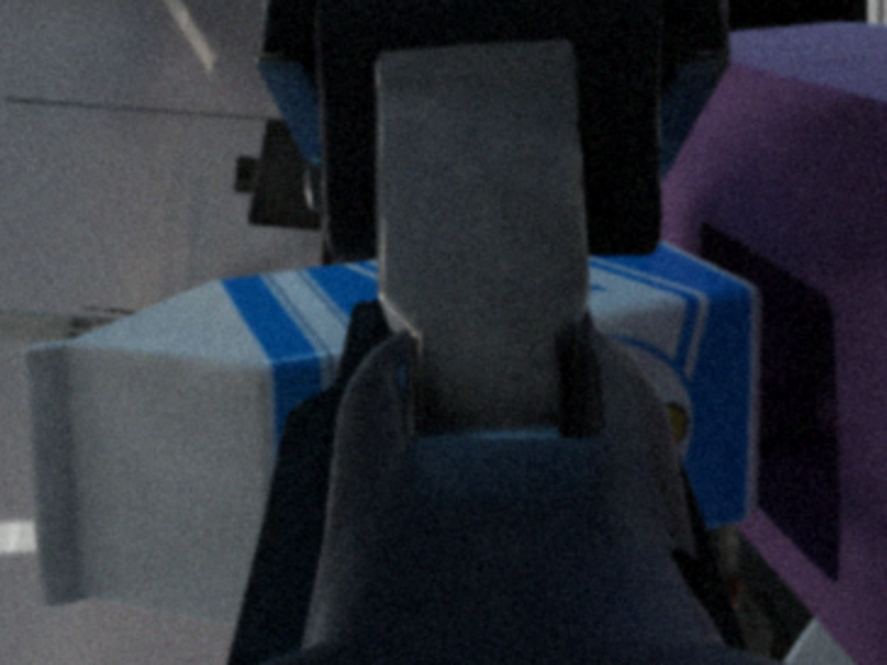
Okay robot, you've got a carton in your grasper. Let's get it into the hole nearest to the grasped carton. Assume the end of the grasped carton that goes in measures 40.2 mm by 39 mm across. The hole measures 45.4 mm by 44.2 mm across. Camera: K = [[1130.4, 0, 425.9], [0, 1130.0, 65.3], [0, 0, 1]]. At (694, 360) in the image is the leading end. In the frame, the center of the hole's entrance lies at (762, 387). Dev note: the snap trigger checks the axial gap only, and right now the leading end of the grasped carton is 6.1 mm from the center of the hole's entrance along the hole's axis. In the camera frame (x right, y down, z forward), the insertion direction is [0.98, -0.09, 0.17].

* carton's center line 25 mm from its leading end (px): (562, 384)
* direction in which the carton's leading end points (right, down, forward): [0.94, -0.07, 0.34]
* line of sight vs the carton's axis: 59 deg
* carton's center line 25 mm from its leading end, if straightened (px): (553, 381)
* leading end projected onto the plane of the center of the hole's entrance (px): (728, 355)
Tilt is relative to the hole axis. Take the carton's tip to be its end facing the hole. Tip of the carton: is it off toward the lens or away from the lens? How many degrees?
Away from the lens, 10°
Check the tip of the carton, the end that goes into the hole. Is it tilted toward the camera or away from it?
Away from it
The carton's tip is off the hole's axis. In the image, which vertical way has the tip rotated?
Up
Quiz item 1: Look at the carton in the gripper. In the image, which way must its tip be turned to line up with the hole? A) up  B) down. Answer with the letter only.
B
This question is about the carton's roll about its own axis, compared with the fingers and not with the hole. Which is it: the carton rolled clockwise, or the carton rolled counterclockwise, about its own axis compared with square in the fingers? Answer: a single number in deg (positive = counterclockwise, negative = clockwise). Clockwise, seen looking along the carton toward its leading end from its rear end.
-5
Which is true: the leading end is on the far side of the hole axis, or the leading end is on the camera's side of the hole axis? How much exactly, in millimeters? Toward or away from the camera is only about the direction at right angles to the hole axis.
10.9 mm to the far side
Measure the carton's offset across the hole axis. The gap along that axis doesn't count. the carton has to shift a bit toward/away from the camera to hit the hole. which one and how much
toward, 10.9 mm
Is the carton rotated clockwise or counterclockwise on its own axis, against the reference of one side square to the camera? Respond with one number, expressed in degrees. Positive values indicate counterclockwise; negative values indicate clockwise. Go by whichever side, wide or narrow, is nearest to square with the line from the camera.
-26
